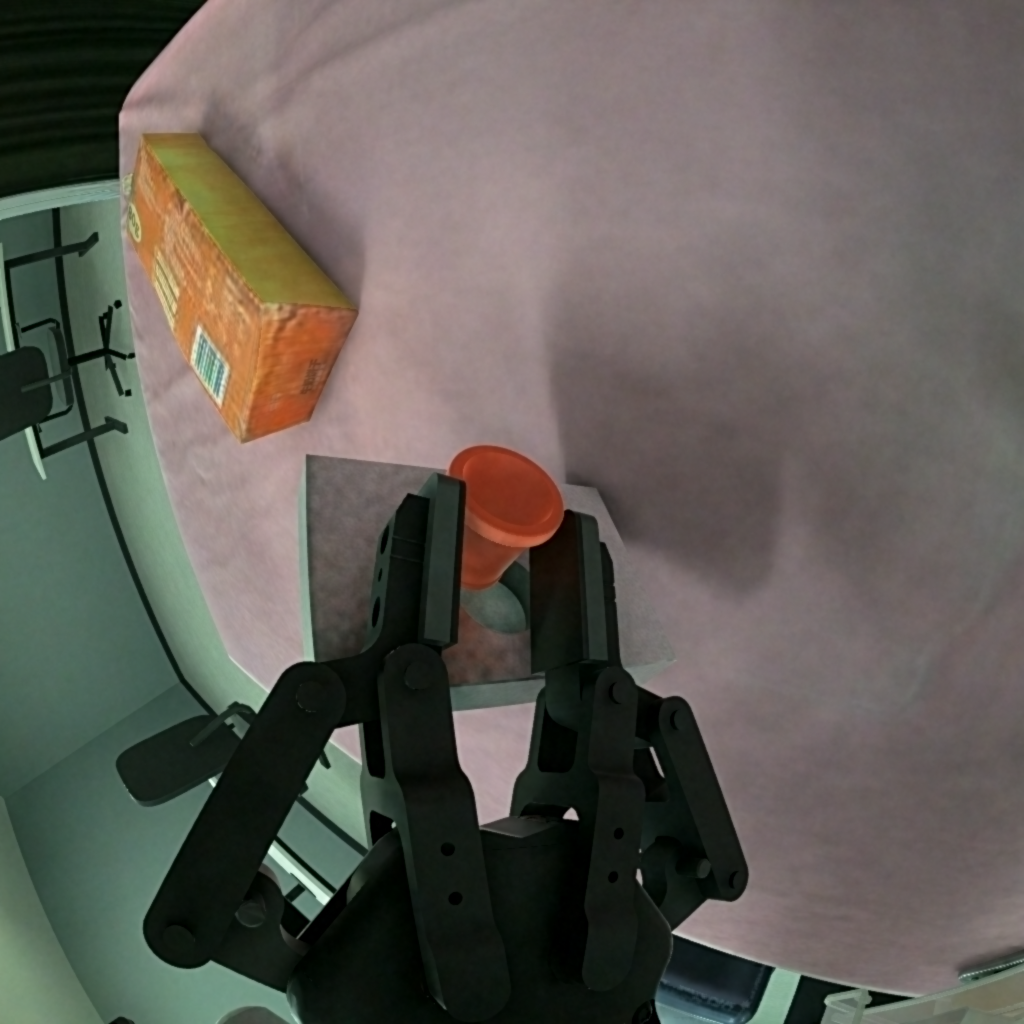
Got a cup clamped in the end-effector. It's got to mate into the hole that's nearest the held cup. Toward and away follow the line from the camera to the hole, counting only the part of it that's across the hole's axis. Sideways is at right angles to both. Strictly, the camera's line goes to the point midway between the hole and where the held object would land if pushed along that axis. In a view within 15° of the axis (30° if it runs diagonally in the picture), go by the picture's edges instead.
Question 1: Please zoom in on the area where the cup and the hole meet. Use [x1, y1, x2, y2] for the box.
[330, 400, 630, 700]
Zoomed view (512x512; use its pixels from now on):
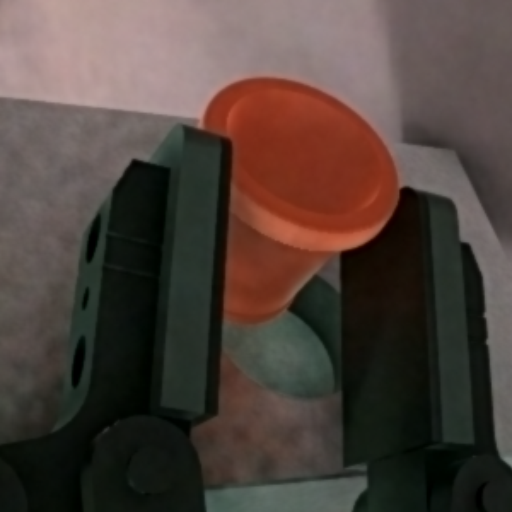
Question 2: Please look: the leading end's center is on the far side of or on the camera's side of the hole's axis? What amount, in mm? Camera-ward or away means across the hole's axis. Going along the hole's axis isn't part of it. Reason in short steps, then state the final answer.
Leading end at (233, 271), hole at (289, 325)
Gap along the axis ≈ 1.9 mm
Pushed straight in, it lands at (229, 278)
Its miss has a component of 7.0 px away from the camera
Scale that way ≈ 4.52 px/mm
Offset = 7.0 / 4.52 = 1.5 mm
So: 1.5 mm to the far side
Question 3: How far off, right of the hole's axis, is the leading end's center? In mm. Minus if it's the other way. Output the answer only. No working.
-12.5
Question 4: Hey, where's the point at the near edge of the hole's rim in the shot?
(255, 382)
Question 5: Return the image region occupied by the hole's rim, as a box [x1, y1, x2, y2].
[211, 259, 363, 398]
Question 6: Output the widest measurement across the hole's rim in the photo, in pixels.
166
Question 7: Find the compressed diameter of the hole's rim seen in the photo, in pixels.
123
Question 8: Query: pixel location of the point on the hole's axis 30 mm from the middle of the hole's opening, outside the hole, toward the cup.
(374, 208)
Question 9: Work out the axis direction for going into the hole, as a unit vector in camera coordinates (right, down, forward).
[-0.41, 0.65, 0.64]
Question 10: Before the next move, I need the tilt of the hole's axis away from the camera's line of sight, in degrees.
42
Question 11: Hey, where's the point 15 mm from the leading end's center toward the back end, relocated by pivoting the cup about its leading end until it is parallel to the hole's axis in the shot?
(268, 212)
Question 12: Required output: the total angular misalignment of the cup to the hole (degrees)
1
